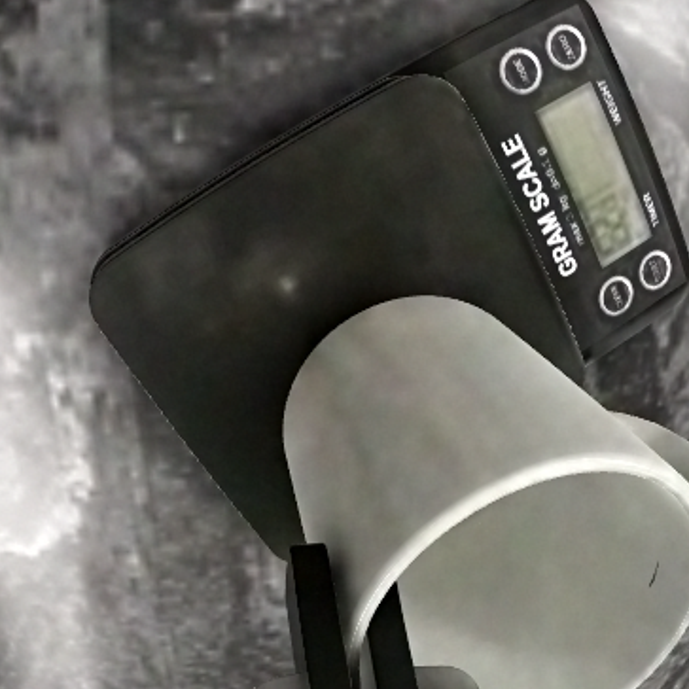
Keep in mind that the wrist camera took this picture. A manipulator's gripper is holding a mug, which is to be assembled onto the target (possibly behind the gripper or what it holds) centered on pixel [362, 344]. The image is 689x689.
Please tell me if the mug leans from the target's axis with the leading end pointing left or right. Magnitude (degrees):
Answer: 0°

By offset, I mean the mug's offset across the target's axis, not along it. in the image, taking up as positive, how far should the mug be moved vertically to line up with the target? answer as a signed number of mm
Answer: +20 mm

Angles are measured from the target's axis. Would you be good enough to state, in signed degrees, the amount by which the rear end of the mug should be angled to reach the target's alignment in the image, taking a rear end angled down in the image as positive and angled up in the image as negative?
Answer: -2°
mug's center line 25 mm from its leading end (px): (437, 459)
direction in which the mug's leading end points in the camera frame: [-0.17, -0.41, 0.90]
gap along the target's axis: 13 mm
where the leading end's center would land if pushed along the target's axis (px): (399, 401)
